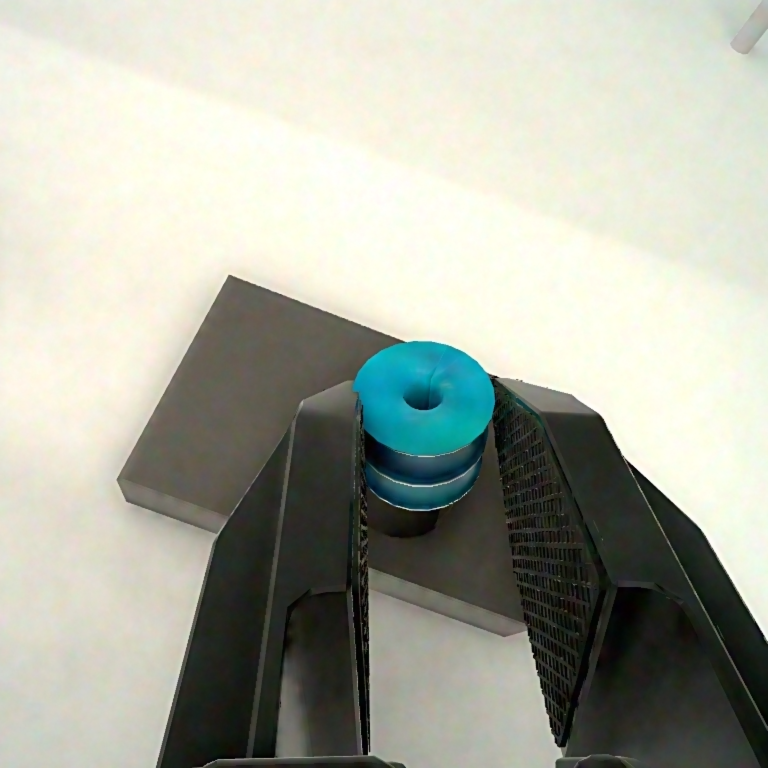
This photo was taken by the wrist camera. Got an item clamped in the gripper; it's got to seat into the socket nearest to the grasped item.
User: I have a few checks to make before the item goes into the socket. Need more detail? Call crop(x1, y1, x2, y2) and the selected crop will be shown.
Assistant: crop(310, 320, 580, 590)
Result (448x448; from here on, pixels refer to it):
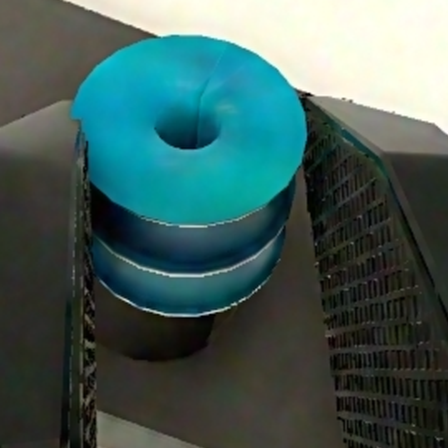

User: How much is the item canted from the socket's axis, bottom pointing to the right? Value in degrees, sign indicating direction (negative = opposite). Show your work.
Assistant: Bottom at (180,222)
10 mm back along its center line: (184,164)
If it were straight, that would be at (209,183)
The difference has a component of 23.0 px to the left
At about 10.6 px/mm, that's 23.0 / 10.6 = 2.2 mm
Its tail end leans asin(2.2 / 10) = 13° that way, so its bottom points to the right
=> 13

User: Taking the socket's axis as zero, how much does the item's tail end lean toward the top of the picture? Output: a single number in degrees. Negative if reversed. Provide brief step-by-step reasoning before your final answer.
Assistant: Bottom at (180,222)
10 mm back along its center line: (184,164)
If it were straight, that would be at (209,183)
The difference has a component of 18.9 px toward the top of the picture
At about 10.04 px/mm, that's 18.9 / 10.04 = 1.9 mm
Its tail end leans asin(1.9 / 10) = 11° that way, so its bottom points toward the bottom of the picture
=> 11
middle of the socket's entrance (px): (149,264)
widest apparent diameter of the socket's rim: 196 px
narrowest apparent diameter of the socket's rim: 179 px
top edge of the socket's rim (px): (148,175)
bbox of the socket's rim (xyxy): [53, 174, 242, 362]
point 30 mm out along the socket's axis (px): (234,150)
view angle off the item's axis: 32°
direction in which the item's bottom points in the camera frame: [0.00, 0.62, 0.78]
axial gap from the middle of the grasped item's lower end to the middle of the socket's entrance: 12.8 mm
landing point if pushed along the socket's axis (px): (149,264)
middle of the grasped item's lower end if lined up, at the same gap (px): (180,222)
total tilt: 17°
